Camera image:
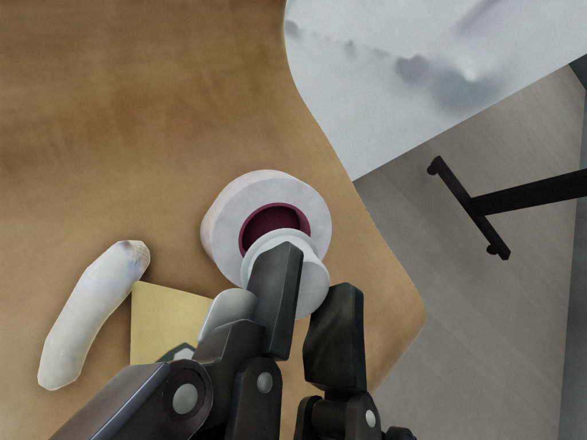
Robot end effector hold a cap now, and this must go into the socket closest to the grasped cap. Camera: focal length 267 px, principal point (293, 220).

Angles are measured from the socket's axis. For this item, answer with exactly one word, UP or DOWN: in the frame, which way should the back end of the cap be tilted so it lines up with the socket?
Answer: DOWN

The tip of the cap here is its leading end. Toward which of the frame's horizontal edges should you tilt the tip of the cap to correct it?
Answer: Toward the top edge

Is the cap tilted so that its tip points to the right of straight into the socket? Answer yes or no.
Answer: no

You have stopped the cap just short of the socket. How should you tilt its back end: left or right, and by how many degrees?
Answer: Left, 4°

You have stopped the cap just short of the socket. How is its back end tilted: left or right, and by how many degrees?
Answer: Right, 4°

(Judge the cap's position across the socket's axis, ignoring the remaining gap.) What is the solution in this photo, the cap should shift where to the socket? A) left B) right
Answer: B

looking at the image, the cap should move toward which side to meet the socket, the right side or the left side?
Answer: the right side
